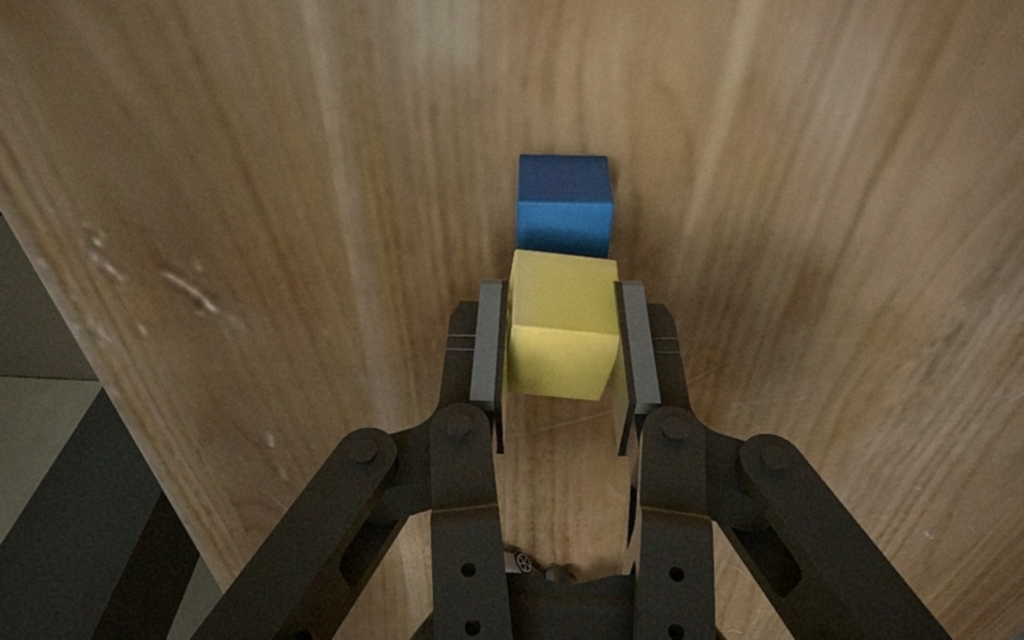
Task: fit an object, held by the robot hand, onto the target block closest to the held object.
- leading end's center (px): (557, 288)
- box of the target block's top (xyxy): [514, 201, 615, 280]
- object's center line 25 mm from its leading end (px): (558, 364)
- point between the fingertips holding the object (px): (560, 323)
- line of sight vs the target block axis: 36°
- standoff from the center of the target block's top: 11.2 mm
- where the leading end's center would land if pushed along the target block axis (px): (556, 262)
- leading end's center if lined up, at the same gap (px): (563, 268)
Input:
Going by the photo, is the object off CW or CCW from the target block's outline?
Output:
It's off 7° CW.
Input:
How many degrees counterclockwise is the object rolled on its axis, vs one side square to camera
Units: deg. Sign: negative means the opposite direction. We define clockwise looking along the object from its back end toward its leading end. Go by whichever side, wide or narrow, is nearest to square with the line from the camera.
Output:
-11
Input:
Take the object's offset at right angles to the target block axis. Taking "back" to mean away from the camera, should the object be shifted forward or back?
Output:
forward
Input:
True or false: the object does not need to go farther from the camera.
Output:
True
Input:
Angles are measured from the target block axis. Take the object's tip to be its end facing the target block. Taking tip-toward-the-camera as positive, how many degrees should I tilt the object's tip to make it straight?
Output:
-6 degrees
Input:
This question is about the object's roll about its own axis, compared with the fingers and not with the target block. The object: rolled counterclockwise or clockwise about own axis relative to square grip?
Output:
clockwise
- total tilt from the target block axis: 6°
